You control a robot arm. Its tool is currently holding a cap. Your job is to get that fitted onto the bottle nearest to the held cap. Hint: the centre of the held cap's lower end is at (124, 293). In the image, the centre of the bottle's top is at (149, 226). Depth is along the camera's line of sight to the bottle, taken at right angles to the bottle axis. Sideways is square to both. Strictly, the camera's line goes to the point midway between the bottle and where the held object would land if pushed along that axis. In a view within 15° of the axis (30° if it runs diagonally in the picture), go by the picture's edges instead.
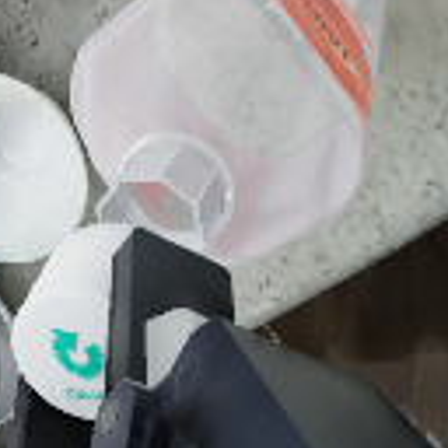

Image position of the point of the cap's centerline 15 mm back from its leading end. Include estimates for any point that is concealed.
(100, 334)
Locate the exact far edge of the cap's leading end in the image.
(90, 344)
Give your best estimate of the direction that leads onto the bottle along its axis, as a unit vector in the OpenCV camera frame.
[0.39, -0.38, 0.84]
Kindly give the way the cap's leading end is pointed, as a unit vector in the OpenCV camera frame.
[0.36, -0.39, 0.85]
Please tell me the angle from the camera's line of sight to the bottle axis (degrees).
33
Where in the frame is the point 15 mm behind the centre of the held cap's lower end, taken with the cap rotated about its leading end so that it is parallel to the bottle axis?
(98, 334)
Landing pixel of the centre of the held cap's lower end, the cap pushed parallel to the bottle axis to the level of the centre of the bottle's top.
(168, 223)
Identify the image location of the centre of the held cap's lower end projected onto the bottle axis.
(102, 295)
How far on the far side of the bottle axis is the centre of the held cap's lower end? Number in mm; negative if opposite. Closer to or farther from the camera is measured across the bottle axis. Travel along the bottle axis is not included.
-3.6
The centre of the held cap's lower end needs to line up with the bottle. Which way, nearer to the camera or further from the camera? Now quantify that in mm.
3.6 mm further
